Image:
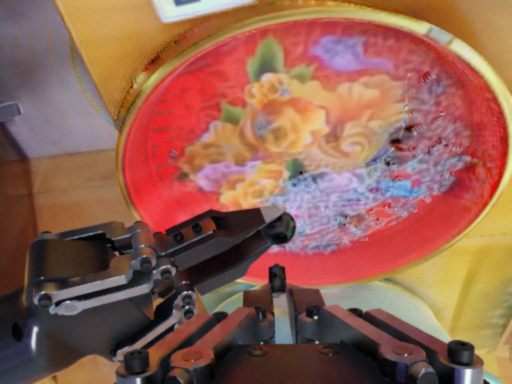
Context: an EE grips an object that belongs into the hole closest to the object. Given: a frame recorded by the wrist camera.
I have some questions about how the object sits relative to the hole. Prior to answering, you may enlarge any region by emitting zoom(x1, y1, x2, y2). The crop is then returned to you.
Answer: zoom(210, 200, 330, 320)
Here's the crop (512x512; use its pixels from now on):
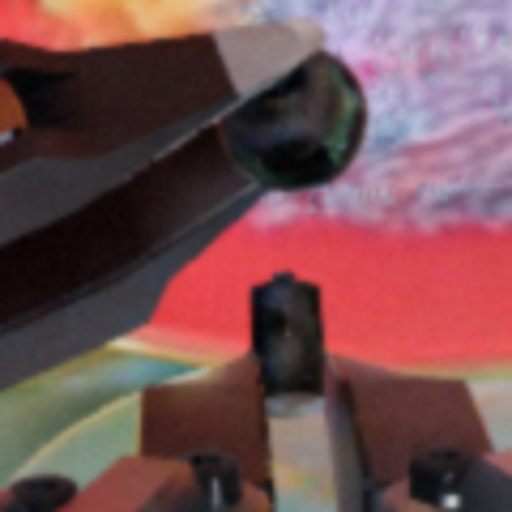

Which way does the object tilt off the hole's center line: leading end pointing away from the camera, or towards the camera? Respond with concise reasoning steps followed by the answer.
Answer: If it were straight, the object would be seen about 57° from end-on
It's seen about 70° from end-on
Its tail end leans 70 - 57 = 13° away from the camera, so its leading end points towards the camera
Answer: Towards

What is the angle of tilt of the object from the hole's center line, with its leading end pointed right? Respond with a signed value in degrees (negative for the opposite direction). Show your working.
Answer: Leading end at (284, 274)
10 mm back along its center line: (288, 359)
If it were straight, that would be at (286, 351)
The difference has a component of 1.6 px right
At about 9.04 px/mm, that's 1.6 / 9.04 = 0.2 mm
Its tail end leans asin(0.2 / 10) = 1° that way, so its leading end points left
Answer: -1

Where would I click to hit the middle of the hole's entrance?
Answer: (295, 163)

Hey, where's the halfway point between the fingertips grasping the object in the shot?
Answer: (287, 365)

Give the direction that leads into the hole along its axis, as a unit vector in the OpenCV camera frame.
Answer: [0.00, -0.75, 0.66]

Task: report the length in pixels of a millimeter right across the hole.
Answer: 8.4

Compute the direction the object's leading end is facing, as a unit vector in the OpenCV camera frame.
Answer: [-0.03, -0.88, 0.48]

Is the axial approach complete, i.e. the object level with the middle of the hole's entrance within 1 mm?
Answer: No

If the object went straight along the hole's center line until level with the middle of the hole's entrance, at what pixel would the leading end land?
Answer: (280, 162)

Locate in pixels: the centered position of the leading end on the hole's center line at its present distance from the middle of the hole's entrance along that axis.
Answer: (298, 274)
